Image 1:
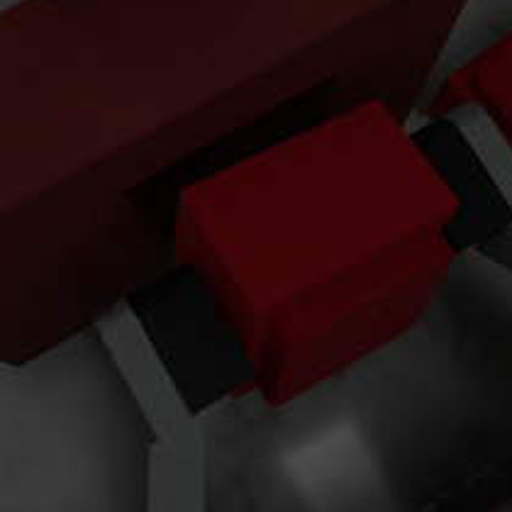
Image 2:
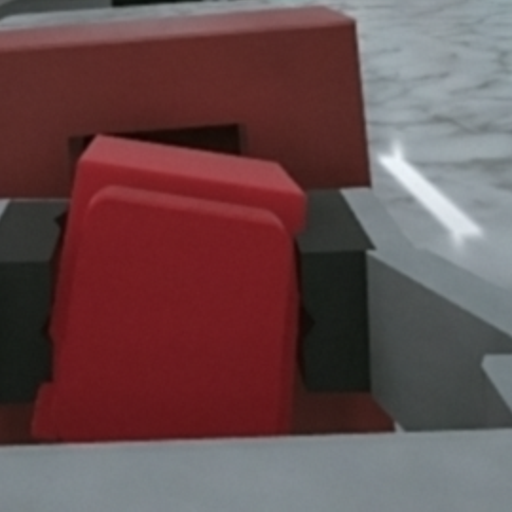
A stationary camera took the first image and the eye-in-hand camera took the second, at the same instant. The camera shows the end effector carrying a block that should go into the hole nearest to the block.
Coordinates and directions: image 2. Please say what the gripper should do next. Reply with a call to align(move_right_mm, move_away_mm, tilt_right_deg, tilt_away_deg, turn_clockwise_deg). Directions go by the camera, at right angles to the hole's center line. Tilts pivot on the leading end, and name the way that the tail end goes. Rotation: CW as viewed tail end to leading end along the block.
align(-1.7, -1.0, 0, 11, -13)
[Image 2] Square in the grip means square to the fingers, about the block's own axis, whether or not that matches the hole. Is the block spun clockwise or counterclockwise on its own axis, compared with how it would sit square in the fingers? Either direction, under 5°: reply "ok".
clockwise
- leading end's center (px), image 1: (269, 200)
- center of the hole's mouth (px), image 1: (234, 164)
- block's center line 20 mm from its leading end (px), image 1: (345, 311)
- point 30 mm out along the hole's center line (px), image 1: (344, 342)
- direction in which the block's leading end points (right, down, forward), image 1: [-0.54, -0.74, 0.40]
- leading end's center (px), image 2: (174, 251)
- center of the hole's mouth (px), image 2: (163, 222)
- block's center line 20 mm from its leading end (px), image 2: (175, 313)
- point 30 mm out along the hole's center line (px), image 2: (161, 358)
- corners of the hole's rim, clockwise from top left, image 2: (67, 136), (246, 122), (262, 309), (79, 324)
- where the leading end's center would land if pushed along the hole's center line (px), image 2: (173, 227)
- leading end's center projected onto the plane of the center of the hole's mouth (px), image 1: (244, 160)
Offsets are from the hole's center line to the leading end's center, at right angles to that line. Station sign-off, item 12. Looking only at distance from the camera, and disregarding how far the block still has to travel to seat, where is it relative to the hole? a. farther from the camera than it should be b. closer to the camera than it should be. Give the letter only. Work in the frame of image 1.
a
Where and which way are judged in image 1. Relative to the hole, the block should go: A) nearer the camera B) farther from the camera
A
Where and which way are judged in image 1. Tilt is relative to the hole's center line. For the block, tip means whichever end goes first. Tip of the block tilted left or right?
Left
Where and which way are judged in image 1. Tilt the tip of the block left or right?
Right
